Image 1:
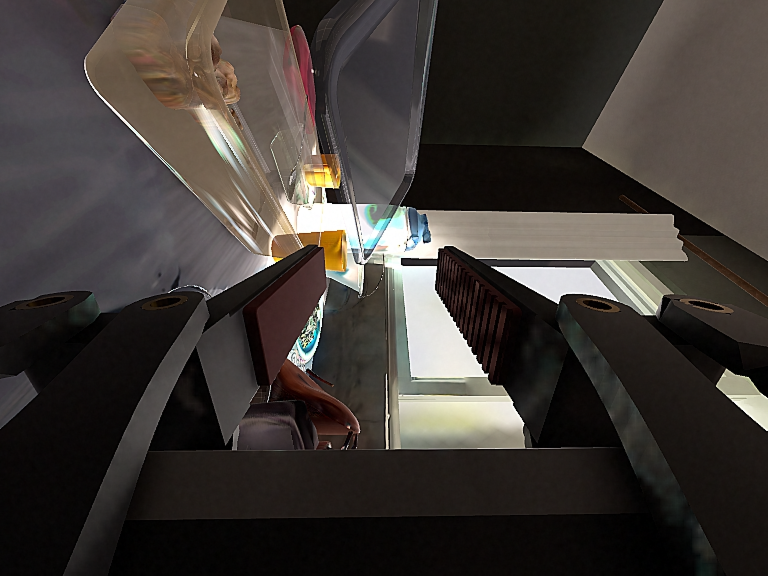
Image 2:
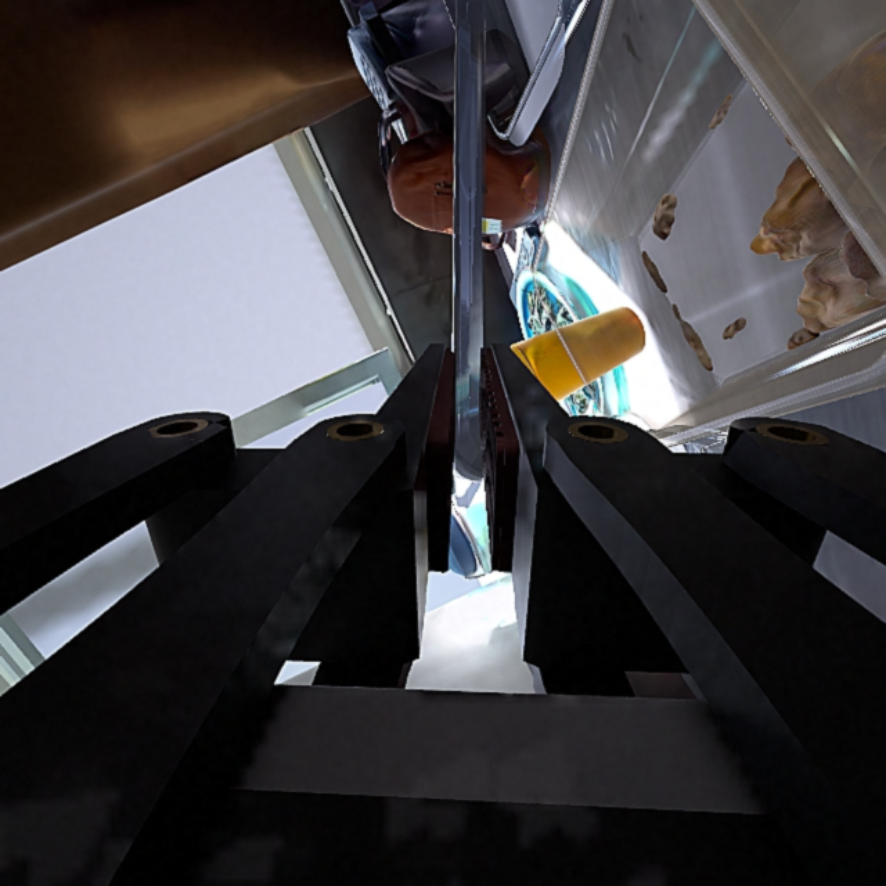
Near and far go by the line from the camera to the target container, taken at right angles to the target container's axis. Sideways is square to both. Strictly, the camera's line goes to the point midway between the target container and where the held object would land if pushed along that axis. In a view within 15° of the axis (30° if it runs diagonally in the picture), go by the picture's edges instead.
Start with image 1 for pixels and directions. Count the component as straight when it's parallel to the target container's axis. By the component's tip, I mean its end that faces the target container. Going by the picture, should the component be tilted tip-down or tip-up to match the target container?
tip-down
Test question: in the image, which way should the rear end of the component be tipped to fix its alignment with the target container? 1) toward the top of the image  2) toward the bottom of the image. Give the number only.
1
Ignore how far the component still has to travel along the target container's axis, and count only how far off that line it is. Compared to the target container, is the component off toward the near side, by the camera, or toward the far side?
Toward the near side, 18 mm.
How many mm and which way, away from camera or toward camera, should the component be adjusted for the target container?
18 mm away from the camera.
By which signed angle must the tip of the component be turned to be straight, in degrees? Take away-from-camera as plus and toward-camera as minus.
-21°
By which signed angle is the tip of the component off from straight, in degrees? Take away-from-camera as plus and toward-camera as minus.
+21°
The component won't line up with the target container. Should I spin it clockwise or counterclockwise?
Spin it 3° clockwise.
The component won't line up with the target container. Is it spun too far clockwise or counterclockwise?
It's spun 3° too far counterclockwise.
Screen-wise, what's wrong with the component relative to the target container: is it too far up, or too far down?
It's too far up on the screen.
